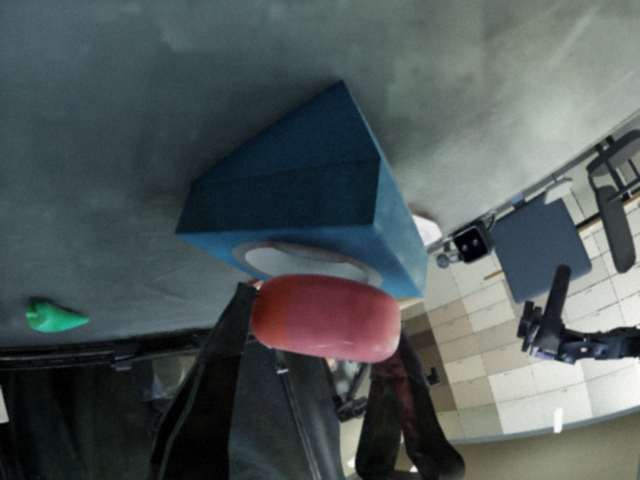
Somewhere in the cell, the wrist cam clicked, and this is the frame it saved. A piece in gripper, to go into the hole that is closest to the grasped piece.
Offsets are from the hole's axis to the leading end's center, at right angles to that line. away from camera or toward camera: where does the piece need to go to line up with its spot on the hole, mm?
away from camera, 30.8 mm
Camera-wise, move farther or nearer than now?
Farther
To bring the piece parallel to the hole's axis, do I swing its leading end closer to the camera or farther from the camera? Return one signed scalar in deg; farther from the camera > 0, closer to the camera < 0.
-1
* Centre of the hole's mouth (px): (306, 271)
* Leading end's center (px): (330, 290)
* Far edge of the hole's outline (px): (305, 285)
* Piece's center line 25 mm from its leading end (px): (321, 351)
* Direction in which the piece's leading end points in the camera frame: [0.16, -0.92, 0.37]
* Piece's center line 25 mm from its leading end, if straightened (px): (319, 351)
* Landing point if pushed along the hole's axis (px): (336, 257)
